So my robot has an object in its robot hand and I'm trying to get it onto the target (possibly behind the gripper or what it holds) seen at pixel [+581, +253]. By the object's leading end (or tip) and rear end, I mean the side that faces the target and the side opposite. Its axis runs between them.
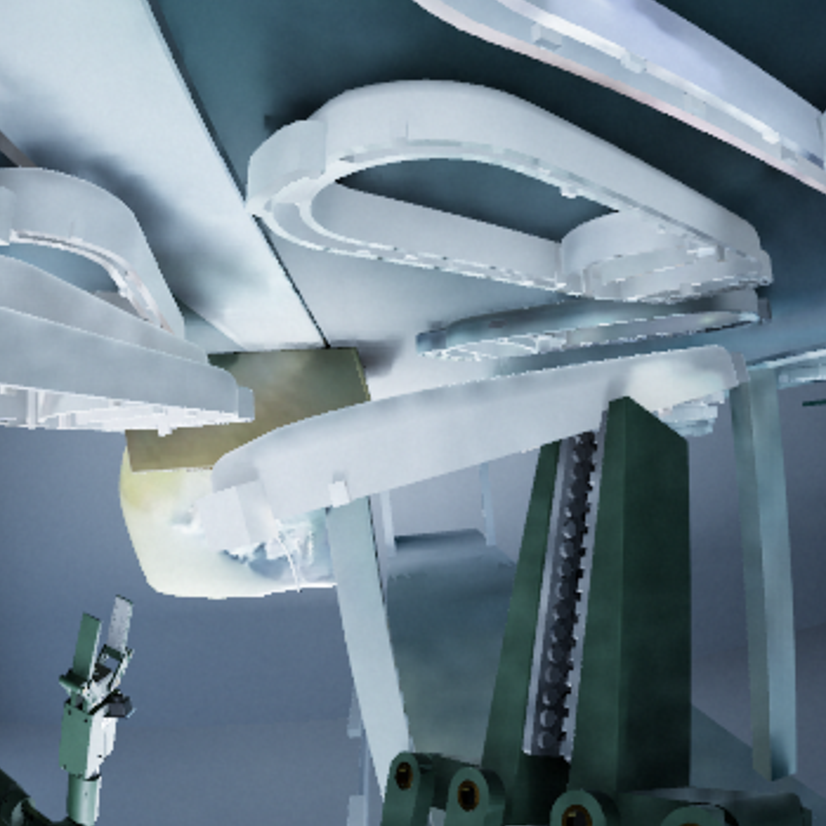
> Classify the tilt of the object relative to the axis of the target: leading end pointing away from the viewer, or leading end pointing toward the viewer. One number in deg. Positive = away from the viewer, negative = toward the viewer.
-1
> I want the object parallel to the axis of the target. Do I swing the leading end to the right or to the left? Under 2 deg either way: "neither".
right
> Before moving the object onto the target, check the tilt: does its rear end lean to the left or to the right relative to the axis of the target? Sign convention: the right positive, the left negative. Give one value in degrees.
10
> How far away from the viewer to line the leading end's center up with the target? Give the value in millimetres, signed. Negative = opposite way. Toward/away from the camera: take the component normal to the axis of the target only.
3.8
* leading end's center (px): [528, 388]
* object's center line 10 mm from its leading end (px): [538, 426]
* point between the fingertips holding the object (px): [616, 445]
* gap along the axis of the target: 34.6 mm
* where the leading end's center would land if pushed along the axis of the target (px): [518, 255]
